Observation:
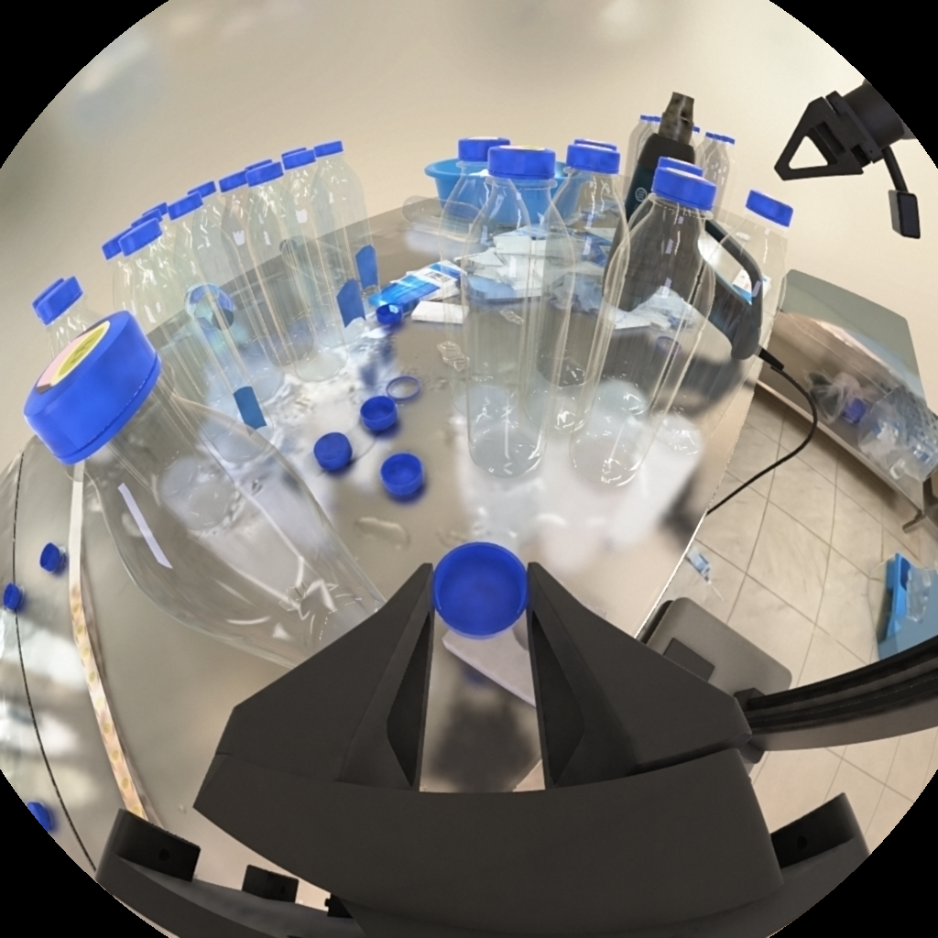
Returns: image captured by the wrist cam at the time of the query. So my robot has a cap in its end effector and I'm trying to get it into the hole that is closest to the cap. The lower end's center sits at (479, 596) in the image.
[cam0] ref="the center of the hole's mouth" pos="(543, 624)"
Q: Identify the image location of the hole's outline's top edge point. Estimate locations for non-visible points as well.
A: (541, 594)

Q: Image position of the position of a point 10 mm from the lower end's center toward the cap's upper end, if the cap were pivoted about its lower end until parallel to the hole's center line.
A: (479, 586)

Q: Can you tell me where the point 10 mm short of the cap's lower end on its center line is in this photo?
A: (480, 587)

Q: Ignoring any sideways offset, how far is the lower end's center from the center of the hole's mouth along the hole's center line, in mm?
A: 72 mm

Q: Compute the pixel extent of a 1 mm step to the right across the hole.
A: 2.0

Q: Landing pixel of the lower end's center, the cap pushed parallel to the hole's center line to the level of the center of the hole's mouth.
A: (480, 638)

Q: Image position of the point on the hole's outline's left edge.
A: (511, 626)

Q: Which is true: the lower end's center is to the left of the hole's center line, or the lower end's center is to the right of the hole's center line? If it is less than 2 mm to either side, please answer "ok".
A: Left

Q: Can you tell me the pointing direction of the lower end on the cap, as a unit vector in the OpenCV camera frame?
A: [0.01, 0.57, 0.82]

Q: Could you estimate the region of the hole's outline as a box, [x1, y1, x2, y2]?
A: [512, 595, 574, 655]

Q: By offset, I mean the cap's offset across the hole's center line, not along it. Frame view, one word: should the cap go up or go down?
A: up

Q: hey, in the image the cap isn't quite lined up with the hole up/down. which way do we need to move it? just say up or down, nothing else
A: up
